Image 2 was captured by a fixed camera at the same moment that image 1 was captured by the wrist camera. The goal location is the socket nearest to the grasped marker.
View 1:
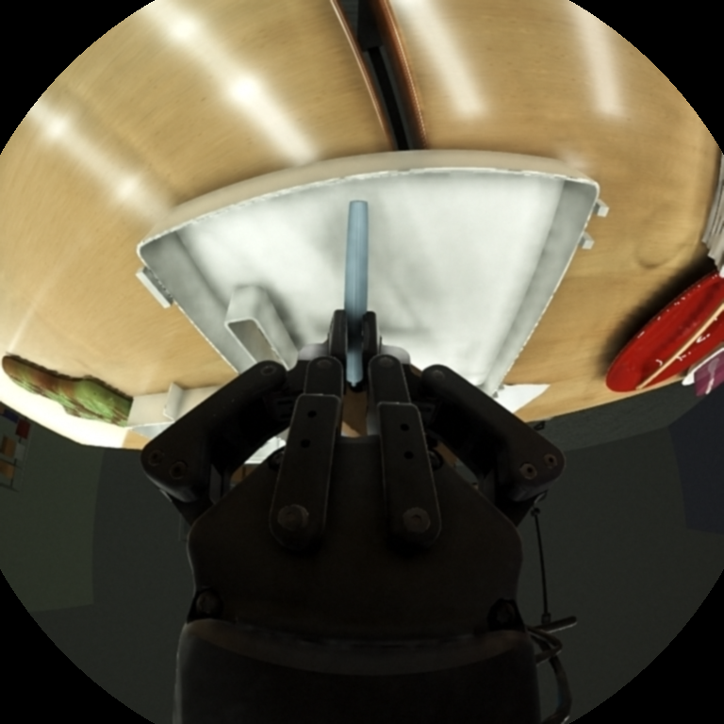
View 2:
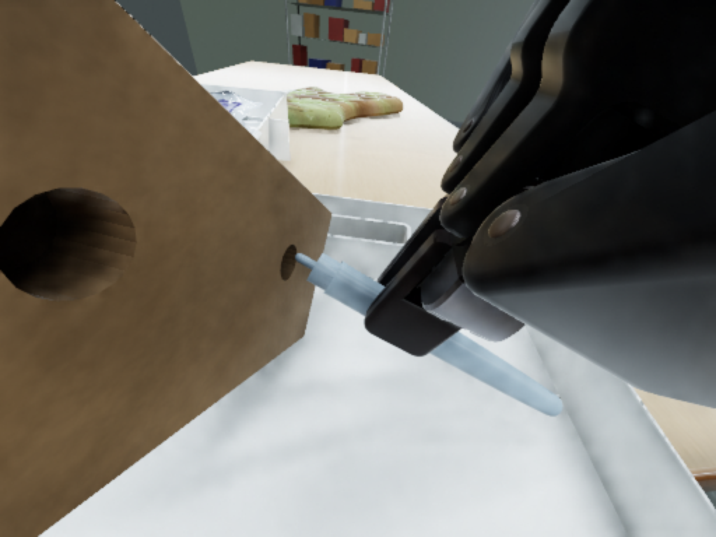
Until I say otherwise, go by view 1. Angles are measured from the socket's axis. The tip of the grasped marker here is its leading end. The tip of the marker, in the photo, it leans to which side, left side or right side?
left

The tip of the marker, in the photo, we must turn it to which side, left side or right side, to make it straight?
right

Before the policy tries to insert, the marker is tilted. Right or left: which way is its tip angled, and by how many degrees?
Left, 1.7 degrees

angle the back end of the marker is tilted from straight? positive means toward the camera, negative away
-22.1°

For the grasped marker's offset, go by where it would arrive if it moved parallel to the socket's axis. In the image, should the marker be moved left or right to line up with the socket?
Right

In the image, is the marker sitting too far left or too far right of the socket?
Left

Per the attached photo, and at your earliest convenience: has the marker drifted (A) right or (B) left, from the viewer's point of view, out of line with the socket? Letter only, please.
B

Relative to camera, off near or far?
Near

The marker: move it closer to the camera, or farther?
Farther

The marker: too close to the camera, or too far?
Too close
